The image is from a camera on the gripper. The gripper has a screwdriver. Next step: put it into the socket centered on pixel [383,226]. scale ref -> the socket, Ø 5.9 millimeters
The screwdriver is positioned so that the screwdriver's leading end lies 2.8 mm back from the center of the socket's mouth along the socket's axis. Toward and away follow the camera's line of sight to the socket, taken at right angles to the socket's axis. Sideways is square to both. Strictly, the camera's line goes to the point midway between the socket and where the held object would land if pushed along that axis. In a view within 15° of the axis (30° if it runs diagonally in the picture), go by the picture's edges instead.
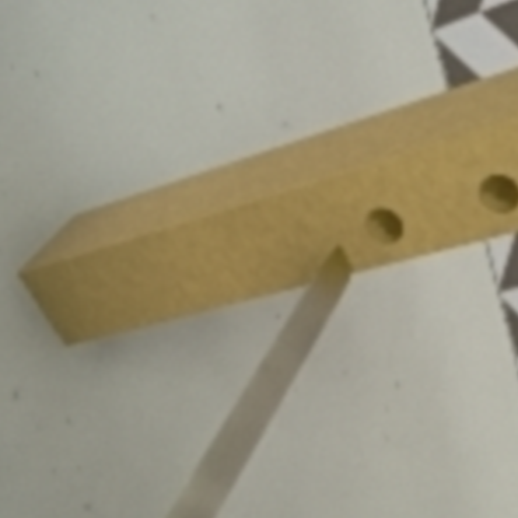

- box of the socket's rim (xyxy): [364, 208, 403, 243]

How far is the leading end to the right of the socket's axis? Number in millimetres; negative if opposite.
-2.6
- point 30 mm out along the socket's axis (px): [315, 348]
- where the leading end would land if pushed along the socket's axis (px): [351, 246]
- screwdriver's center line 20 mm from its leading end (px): [297, 336]

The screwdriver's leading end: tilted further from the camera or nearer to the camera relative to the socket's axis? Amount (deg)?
0°

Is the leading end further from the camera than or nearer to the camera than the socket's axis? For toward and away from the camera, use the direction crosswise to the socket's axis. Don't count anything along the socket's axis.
further

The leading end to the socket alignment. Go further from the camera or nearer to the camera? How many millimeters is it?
6.1 mm nearer
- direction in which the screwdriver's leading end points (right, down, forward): [0.31, -0.59, 0.75]

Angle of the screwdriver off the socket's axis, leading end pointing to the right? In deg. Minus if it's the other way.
0
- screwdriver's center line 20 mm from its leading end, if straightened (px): [298, 336]
